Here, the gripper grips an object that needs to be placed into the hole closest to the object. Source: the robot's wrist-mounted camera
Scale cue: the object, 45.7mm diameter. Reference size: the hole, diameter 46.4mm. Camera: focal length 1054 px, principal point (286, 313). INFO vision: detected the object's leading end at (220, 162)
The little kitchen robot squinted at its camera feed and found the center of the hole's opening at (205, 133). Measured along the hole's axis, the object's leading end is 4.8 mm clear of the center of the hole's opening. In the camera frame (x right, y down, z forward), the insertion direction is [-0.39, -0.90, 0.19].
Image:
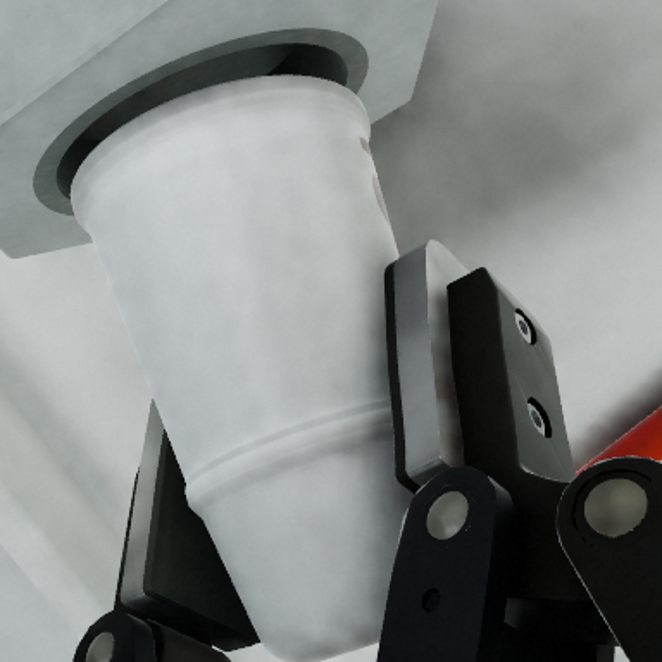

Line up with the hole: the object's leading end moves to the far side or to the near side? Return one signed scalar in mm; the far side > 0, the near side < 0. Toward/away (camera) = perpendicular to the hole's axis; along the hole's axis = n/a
-1.0
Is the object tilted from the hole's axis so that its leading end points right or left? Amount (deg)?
right, 5 deg
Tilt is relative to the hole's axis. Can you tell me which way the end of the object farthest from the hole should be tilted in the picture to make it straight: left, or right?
Right
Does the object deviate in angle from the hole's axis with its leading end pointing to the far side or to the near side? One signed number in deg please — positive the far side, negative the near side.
6
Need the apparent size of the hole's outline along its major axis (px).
312 px
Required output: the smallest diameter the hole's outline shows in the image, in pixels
117 px
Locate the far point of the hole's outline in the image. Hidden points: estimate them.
(225, 179)
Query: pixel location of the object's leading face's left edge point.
(76, 211)
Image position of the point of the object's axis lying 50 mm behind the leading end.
(325, 480)
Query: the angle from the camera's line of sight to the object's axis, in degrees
64 deg
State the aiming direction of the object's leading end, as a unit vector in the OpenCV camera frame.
[-0.30, -0.91, 0.29]
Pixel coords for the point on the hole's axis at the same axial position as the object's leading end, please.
(217, 161)
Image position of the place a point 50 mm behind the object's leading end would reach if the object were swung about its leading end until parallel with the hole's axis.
(354, 472)
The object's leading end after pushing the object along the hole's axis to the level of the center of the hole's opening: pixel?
(208, 134)
